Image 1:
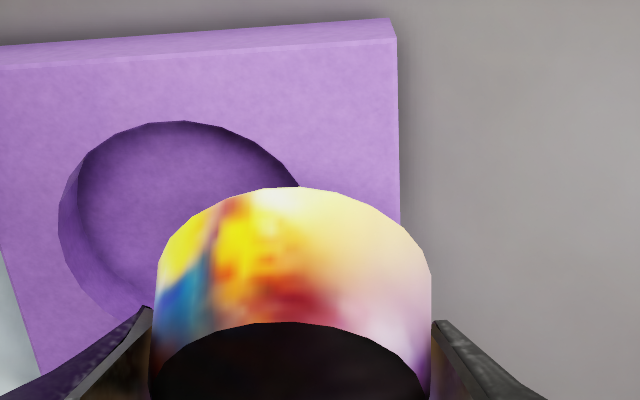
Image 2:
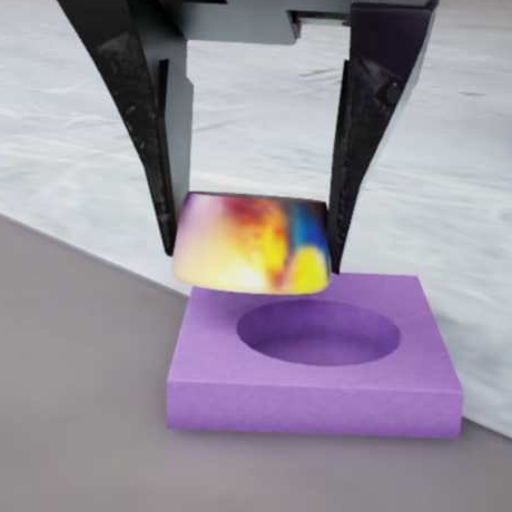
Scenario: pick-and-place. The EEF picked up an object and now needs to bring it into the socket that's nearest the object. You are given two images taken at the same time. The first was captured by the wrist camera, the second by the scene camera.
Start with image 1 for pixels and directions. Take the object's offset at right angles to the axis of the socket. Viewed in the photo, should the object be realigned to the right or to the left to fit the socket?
Left
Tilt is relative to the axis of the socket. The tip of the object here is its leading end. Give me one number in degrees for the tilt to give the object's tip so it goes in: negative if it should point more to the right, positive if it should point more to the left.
-2°
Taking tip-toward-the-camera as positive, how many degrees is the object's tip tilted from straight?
13 degrees
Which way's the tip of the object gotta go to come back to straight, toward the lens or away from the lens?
Away
